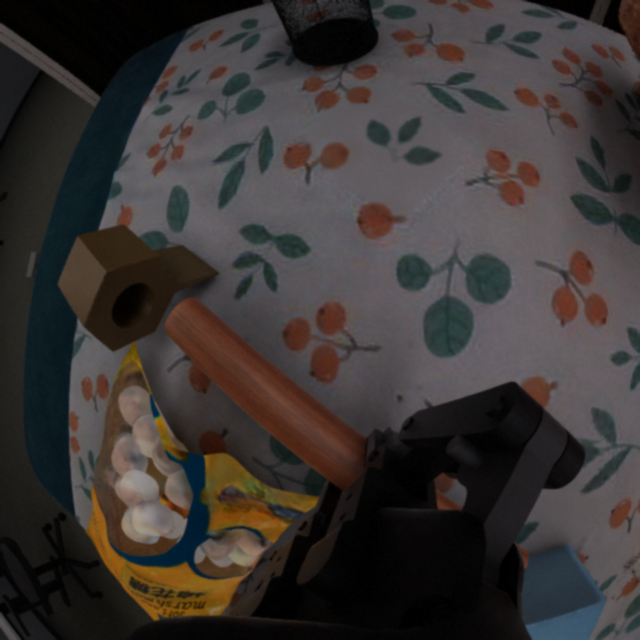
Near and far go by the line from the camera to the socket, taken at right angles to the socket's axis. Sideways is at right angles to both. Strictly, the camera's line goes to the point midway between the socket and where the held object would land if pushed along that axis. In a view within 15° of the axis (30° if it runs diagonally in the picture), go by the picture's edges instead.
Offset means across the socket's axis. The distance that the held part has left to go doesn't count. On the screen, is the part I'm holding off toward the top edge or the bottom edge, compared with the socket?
top
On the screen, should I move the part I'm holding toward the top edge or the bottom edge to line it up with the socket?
bottom
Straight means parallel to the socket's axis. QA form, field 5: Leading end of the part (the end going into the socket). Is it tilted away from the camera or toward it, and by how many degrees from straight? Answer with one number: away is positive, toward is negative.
-7°
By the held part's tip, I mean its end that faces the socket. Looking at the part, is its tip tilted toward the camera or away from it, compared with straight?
toward
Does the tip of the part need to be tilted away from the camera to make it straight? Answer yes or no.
yes
